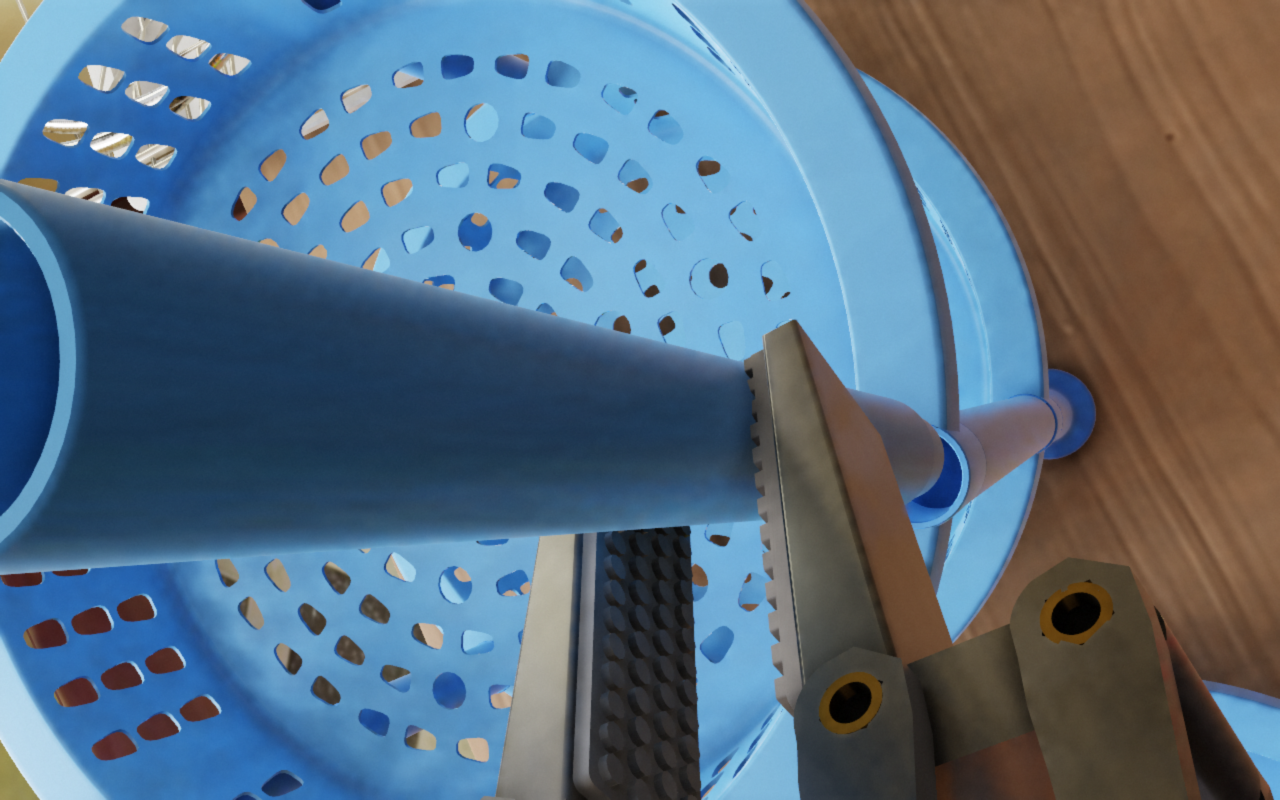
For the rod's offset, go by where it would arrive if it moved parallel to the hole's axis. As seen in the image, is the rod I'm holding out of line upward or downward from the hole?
upward
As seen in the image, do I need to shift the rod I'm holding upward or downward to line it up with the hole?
downward
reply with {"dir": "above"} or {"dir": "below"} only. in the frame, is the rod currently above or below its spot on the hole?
{"dir": "above"}
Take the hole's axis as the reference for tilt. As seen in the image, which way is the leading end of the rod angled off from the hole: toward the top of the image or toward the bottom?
bottom
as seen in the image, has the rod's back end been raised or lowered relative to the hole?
it's been raised.
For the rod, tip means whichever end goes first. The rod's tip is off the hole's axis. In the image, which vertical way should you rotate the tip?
Up
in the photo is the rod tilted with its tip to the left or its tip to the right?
right
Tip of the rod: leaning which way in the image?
Right
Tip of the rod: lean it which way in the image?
Left
